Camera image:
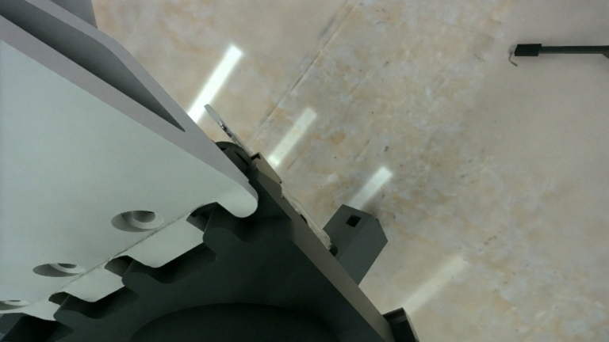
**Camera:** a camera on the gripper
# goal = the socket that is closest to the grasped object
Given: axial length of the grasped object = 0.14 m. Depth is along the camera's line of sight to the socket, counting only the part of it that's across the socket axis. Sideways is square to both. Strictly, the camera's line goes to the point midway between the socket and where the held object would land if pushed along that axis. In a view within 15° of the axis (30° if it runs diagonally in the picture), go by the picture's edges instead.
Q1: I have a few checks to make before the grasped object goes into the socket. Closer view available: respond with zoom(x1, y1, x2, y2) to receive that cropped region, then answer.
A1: zoom(280, 210, 380, 310)
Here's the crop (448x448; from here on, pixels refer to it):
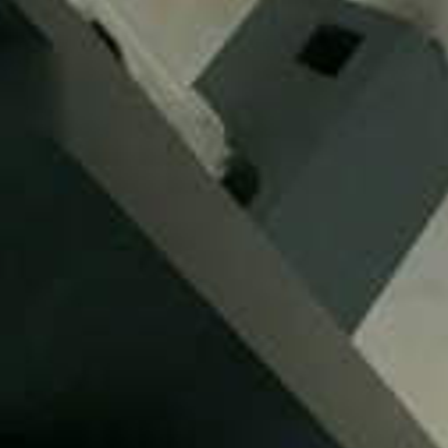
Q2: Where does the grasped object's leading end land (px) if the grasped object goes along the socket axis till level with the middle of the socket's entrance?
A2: (228, 191)
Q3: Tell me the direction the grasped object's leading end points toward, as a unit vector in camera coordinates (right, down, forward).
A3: [0.50, 0.70, 0.51]
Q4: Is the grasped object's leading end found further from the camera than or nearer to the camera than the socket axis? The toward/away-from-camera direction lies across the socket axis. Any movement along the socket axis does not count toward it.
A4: nearer
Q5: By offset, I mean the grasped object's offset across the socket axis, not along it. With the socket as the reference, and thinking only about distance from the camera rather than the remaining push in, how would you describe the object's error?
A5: Closer to the camera than the target
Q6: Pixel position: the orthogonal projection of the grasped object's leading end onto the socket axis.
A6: (198, 160)
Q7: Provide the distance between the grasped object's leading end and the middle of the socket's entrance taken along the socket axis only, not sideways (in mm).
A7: 9.6
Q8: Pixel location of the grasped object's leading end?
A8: (204, 163)
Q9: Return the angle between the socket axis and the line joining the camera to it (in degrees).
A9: 42
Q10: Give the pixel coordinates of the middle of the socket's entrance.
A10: (222, 188)
